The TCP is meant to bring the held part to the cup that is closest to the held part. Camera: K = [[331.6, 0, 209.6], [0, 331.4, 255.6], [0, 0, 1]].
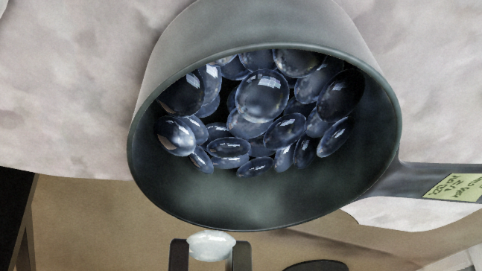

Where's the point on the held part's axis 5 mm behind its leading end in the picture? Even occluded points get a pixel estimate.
(210, 249)

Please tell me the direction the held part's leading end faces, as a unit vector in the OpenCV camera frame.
[0.00, -0.90, 0.43]

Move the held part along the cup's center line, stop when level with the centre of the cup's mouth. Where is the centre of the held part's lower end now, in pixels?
(209, 189)

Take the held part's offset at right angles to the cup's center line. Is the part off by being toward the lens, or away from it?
Away from the lens, 9 mm.

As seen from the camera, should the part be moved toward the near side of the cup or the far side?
near

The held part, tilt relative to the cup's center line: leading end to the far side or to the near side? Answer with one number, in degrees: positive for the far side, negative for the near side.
0.0

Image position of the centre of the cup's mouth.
(258, 169)

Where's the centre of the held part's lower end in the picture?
(210, 236)

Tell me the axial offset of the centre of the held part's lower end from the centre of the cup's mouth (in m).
0.020 m

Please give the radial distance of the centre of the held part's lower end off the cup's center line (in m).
0.019 m
